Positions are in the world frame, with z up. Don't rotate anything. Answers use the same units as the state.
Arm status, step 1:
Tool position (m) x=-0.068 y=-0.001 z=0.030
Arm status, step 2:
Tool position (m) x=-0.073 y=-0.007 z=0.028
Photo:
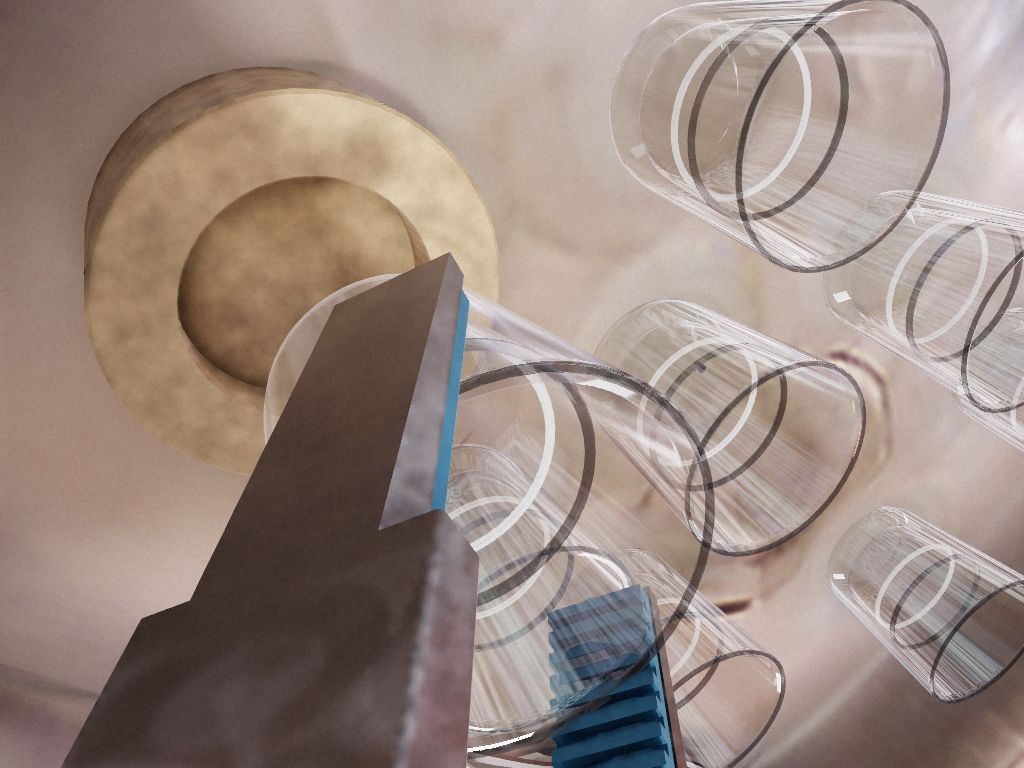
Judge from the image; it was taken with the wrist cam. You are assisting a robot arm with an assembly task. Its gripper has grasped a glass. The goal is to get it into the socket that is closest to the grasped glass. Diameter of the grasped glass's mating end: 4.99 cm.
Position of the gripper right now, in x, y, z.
x=-0.073 y=-0.007 z=0.028
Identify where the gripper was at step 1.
x=-0.068 y=-0.001 z=0.030
